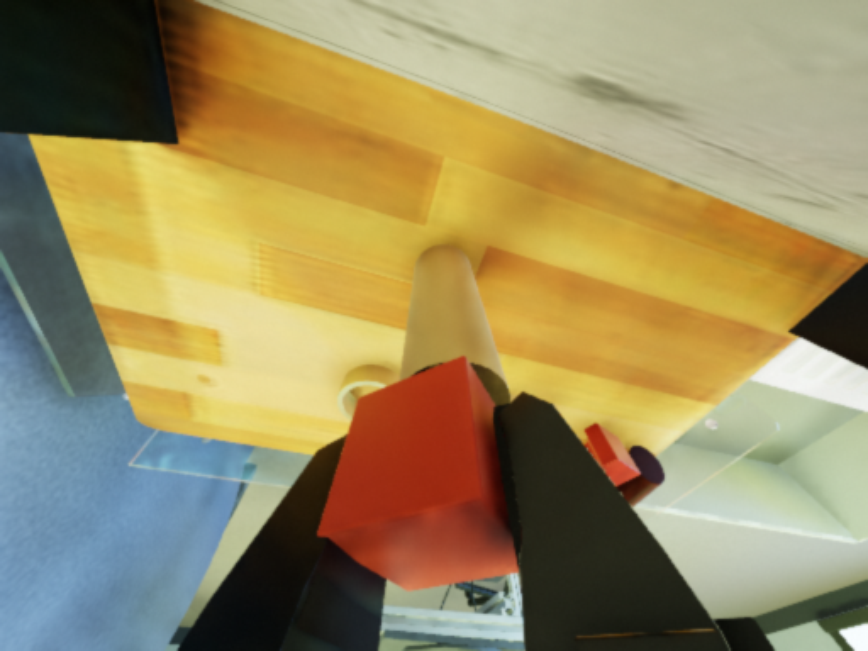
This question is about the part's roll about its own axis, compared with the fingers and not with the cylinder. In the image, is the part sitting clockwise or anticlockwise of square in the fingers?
anticlockwise

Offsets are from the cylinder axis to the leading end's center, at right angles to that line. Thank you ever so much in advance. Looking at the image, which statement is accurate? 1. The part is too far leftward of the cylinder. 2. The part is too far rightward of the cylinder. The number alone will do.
1

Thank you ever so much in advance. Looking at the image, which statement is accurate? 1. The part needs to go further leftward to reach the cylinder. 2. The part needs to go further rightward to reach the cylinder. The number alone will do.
2

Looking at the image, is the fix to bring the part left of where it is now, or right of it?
The fix is to bring it right.

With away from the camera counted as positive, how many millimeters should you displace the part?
-2.3 mm

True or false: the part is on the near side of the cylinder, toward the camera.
False

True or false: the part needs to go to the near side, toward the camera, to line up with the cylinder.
True
